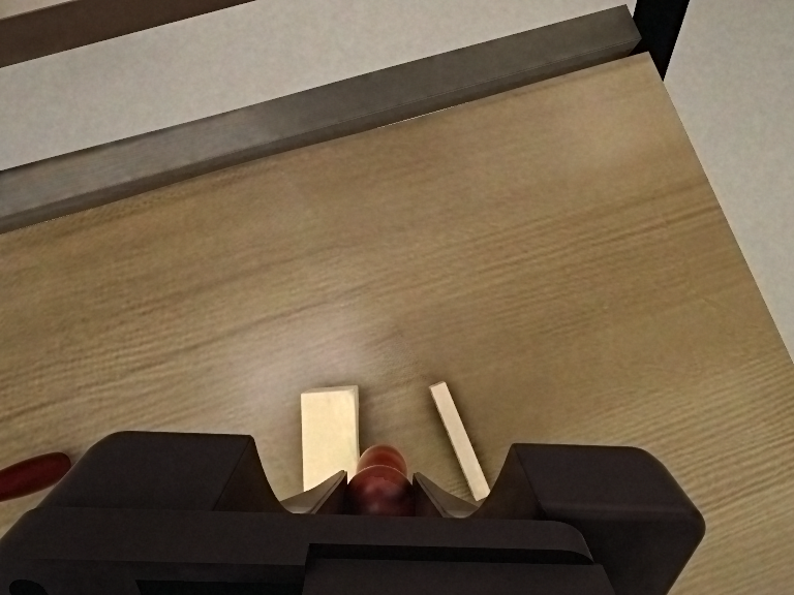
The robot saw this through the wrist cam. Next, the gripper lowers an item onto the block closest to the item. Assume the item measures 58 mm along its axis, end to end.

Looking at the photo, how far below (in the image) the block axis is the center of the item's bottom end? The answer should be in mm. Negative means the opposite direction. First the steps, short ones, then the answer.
Leading end at (382, 469), block at (329, 451)
Gap along the axis ≈ 15.6 mm
Pushed straight on, it lands at (382, 460)
Its miss has a component of 9.8 px toward the bottom of the picture
Scale that way ≈ 1.99 px/mm
Offset = 9.8 / 1.99 = 4.9 mm
So: 4.9

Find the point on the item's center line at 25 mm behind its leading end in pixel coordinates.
(380, 486)

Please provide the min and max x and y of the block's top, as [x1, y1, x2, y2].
[300, 389, 360, 515]

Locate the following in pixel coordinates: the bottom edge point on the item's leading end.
(382, 495)

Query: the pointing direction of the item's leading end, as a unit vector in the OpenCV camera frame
[-0.02, 0.16, 0.99]

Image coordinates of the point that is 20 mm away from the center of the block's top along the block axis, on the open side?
(323, 461)

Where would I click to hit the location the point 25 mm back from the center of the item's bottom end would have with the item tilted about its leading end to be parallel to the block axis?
(381, 487)

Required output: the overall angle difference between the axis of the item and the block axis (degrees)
1
